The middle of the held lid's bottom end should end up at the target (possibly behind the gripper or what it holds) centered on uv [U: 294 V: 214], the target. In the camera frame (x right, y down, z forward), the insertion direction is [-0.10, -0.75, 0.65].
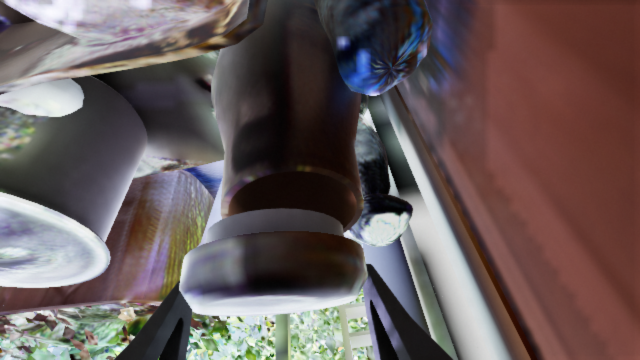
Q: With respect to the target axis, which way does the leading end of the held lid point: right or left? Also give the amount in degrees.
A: 0 degrees
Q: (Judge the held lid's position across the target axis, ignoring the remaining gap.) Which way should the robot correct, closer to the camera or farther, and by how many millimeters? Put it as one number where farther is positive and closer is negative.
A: +8.9 mm
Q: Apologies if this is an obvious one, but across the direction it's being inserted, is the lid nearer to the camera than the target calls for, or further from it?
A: nearer
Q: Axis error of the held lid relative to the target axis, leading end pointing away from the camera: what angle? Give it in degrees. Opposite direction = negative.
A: -11
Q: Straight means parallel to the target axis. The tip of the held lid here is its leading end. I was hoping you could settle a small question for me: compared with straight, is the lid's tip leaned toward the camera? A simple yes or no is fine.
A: Yes
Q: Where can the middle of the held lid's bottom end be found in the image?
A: (277, 236)
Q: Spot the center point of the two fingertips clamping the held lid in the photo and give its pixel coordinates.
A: (278, 278)
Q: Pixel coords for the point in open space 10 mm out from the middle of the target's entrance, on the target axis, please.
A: (294, 229)
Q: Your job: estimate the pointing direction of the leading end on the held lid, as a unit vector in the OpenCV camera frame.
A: [-0.09, -0.86, 0.50]
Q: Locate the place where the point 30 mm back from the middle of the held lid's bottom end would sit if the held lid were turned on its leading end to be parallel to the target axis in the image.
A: (277, 297)
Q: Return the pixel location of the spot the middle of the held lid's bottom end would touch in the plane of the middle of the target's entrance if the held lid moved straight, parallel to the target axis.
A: (277, 205)
